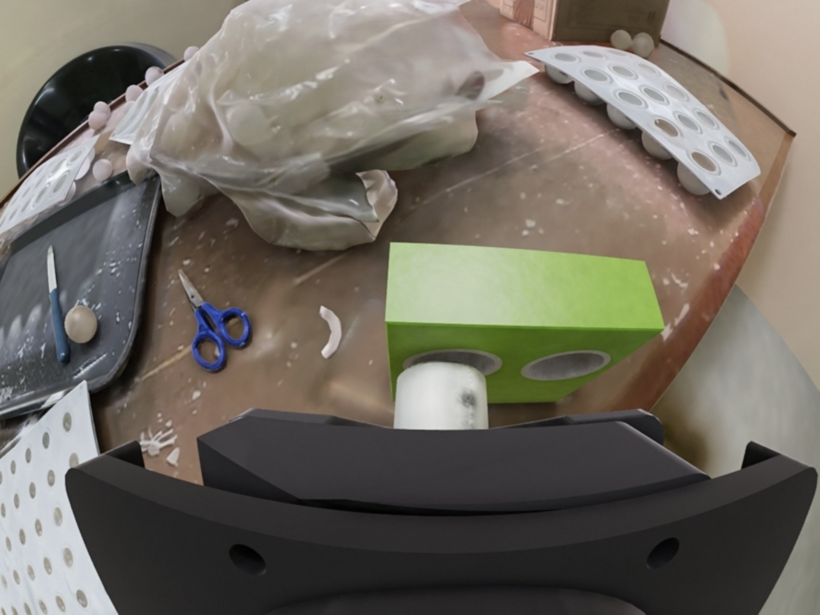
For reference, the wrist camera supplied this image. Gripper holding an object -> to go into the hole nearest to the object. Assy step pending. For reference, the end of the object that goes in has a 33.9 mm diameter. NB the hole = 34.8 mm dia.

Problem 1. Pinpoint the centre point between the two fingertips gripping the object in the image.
(440, 447)
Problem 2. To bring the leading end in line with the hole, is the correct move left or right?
Right
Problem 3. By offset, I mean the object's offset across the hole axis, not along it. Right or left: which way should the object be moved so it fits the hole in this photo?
right
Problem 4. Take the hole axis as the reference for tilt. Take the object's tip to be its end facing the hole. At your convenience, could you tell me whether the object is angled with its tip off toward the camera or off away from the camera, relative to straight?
Away
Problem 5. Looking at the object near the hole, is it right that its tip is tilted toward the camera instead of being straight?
No
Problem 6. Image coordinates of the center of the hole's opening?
(452, 366)
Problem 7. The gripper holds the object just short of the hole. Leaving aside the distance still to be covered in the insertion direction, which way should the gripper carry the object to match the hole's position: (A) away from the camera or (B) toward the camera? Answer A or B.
A
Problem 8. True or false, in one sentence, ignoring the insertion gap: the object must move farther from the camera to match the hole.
True, it must move farther from the camera.
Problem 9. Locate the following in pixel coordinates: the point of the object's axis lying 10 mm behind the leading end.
(441, 403)
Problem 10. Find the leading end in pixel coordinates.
(441, 380)
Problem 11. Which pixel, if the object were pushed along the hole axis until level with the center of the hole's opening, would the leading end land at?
(441, 362)
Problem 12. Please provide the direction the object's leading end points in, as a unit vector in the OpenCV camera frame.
[0.05, -0.79, 0.61]
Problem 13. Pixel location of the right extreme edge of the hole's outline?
(495, 365)
